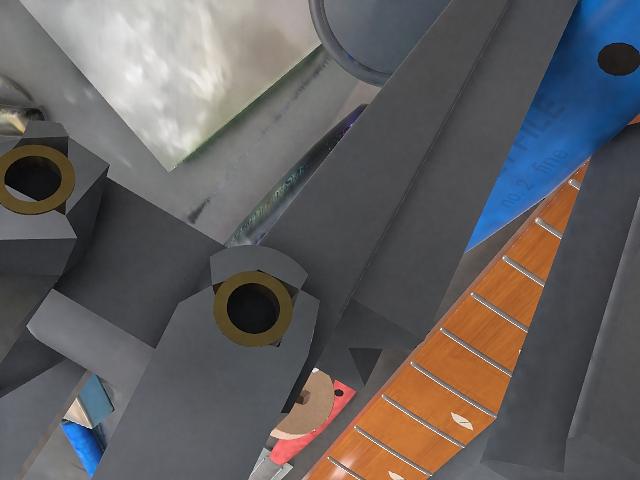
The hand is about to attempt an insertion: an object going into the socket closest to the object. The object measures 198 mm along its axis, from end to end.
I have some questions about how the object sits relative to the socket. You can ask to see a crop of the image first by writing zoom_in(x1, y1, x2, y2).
zoom_in(250, 350, 350, 450)
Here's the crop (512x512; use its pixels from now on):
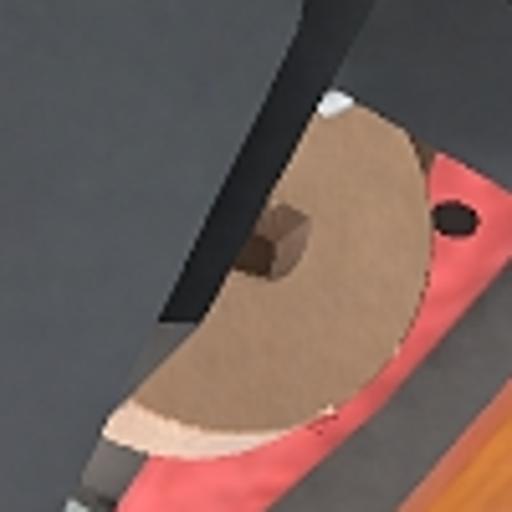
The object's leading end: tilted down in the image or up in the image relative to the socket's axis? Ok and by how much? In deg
Can't tell exactly from this view: somewhere between 24.0 degrees up and 39.0 degrees down. I'd look again from closer, or from another side.
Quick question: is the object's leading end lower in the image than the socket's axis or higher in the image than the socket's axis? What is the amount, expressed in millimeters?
4 mm higher
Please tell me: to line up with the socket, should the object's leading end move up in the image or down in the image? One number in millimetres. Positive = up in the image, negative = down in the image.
-4
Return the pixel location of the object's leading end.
(319, 102)
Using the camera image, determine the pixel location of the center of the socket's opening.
(238, 225)
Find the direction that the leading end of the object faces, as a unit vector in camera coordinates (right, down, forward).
[-0.23, 0.41, 0.88]
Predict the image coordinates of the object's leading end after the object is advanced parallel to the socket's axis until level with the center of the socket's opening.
(229, 182)
